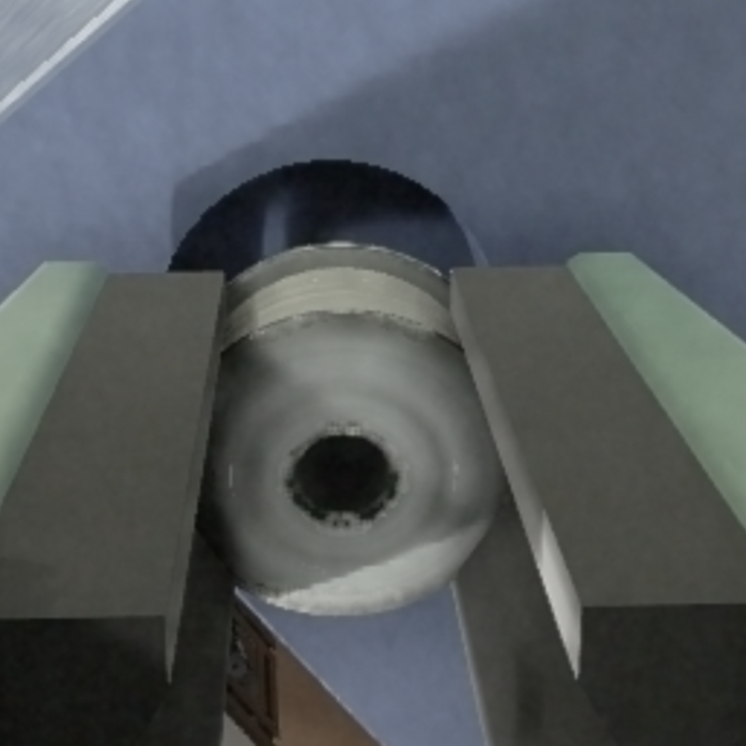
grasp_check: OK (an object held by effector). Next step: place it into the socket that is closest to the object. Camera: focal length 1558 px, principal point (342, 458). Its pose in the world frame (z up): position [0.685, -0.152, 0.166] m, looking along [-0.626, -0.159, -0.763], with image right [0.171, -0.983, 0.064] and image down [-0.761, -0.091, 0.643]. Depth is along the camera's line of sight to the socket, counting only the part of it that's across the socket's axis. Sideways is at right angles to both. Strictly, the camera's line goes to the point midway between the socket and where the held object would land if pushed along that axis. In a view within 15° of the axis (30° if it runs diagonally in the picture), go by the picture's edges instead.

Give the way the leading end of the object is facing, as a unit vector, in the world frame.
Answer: [-0.16, -0.07, -0.99]

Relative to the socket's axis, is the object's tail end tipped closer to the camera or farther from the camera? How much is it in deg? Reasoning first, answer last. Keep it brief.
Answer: Leading end at (339, 388)
10 mm back along its center line: (342, 463)
If it were straight, that would be at (358, 434)
The difference has a component of 21.2 px farther from the camera
At about 14.98 px/mm, that's 21.2 / 14.98 = 1.4 mm
Its tail end leans asin(1.4 / 10) = 8° that way, so its leading end points closer to the camera
Answer: Farther, 8°

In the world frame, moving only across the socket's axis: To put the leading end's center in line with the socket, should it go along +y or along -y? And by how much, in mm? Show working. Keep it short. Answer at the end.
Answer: Move right ≈ 0.8 mm, along [0.47, -0.87, -0.18]
Move farther from the camera ≈ -1.7 mm, along [-0.81, -0.50, 0.31]
y: 0.8 × -0.87 + -1.7 × -0.5 = 0.2 mm
Answer: +y, 0.2 mm

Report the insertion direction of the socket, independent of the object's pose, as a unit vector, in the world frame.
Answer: [-0.35, 0.00, -0.93]

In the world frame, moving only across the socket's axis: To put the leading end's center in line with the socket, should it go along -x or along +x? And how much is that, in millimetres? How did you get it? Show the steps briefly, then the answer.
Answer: Move right ≈ 0.8 mm, along [0.47, -0.87, -0.18]
Move farther from the camera ≈ -1.7 mm, along [-0.81, -0.50, 0.31]
x: 0.8 × 0.47 + -1.7 × -0.81 = 1.8 mm
Answer: +x, 1.8 mm

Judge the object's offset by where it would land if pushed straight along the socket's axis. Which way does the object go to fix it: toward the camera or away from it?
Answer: Toward the camera, 1.7 mm.

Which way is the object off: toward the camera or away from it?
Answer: Away from the camera, 1.7 mm.

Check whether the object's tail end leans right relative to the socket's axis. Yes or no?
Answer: No

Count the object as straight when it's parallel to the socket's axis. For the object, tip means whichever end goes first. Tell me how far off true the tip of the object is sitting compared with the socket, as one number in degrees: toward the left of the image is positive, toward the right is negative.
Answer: -9°

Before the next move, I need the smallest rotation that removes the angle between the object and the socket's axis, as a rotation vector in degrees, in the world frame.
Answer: [4, 12, -1]
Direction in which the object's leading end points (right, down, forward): [-0.02, -0.51, 0.86]
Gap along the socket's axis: 7.1 mm
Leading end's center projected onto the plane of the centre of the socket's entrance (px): (328, 360)
